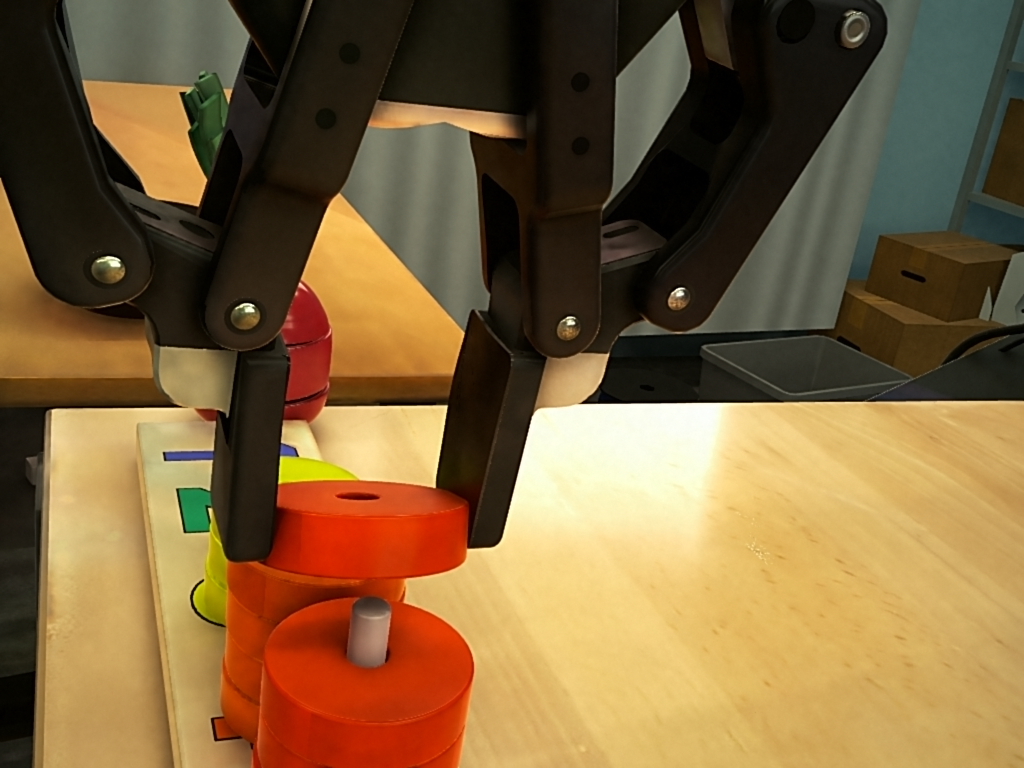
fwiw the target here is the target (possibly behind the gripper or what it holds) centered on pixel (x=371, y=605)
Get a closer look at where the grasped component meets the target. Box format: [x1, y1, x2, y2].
[180, 370, 540, 730]
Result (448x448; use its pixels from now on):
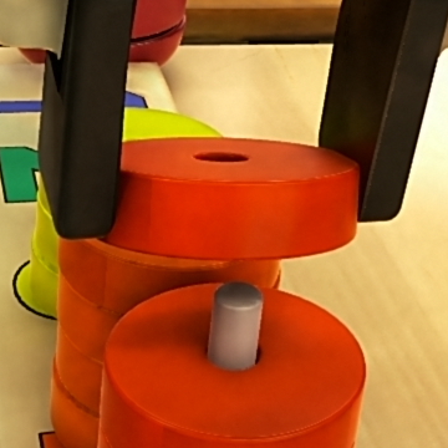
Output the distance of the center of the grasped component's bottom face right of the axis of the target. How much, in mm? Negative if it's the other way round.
-3.2
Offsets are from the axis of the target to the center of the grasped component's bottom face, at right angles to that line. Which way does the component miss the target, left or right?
left
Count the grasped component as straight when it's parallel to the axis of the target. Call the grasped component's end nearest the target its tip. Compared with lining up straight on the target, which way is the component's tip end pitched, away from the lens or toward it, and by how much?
Toward the lens, 19°
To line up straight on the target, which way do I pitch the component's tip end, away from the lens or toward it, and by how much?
Away from the lens, 19°
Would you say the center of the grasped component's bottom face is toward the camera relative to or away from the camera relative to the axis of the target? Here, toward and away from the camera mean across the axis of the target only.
Away
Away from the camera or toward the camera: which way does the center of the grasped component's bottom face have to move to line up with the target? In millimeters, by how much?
Toward, 2.5 mm
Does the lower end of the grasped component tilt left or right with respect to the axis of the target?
Right
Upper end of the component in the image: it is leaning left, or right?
left
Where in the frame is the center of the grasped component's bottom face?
(222, 230)
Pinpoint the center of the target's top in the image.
(238, 293)
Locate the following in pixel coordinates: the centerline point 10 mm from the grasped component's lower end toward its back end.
(226, 158)
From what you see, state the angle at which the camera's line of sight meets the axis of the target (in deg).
57°
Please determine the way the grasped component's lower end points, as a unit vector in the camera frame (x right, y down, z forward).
[-0.06, 1.00, 0.06]
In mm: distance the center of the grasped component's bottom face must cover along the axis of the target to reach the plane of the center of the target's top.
8.2 mm
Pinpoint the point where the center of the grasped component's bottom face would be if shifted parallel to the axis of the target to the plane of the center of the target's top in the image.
(216, 281)
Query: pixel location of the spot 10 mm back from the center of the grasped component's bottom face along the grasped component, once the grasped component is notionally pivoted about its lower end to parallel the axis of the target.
(229, 166)
